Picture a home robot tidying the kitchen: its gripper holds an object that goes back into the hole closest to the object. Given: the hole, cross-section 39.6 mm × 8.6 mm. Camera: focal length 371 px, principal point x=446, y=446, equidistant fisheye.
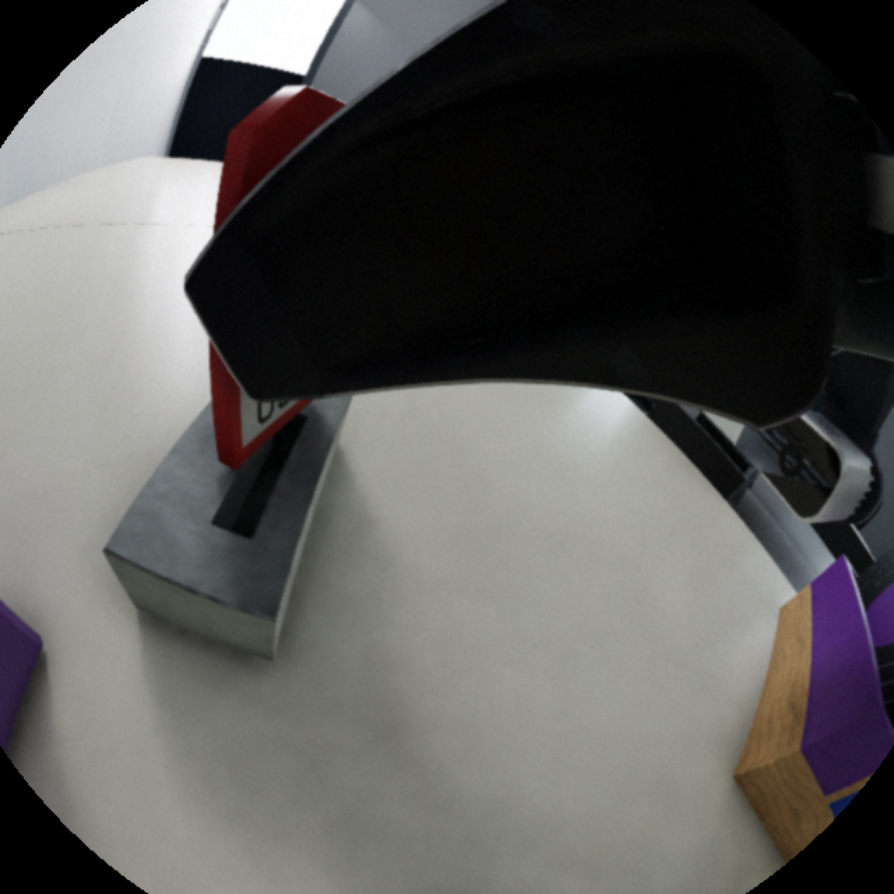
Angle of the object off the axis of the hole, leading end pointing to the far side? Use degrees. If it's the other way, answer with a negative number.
-2
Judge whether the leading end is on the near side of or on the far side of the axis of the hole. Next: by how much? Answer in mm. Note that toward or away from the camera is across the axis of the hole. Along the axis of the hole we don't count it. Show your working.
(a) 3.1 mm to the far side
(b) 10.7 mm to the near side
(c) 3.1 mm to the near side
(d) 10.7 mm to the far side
Leading end at x=275, y=422, hole at x=265, y=461
Gap along the axis ≈ 2.3 mm
Pushed straight in, it lands at x=274, y=430
Its miss has a component of 32.2 px to the far side
Scale that way ≈ 3.01 px/mm
Offset = 32.2 / 3.01 = 10.7 mm
Answer: d
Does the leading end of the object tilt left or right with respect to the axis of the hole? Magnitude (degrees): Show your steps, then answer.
Leading end at x=275, y=422
50 mm back along its center line: x=300, y=197
If it were straight, that would be at x=329, y=203
The difference has a component of 30.4 px left
At about 5.53 px/mm, that's 30.4 / 5.53 = 5.5 mm
Its tail end leans asin(5.5 / 50) = 6° that way, so its leading end points right
Answer: 6° right
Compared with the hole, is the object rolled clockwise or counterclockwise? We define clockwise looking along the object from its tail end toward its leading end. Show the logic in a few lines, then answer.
Across its leading end, its midline runs from x=267, y=419 to x=283, y=426
Matched to the hole, that would run from x=265, y=420 to x=285, y=425
So it's rolled about 15° clockwise
Answer: clockwise
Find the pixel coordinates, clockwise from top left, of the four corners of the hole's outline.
x=278, y=406, x=308, y=416, x=251, y=539, x=210, y=524
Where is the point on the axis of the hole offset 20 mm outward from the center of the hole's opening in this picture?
x=276, y=385
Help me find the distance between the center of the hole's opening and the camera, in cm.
8.3 cm
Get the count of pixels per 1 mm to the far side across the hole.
3.3
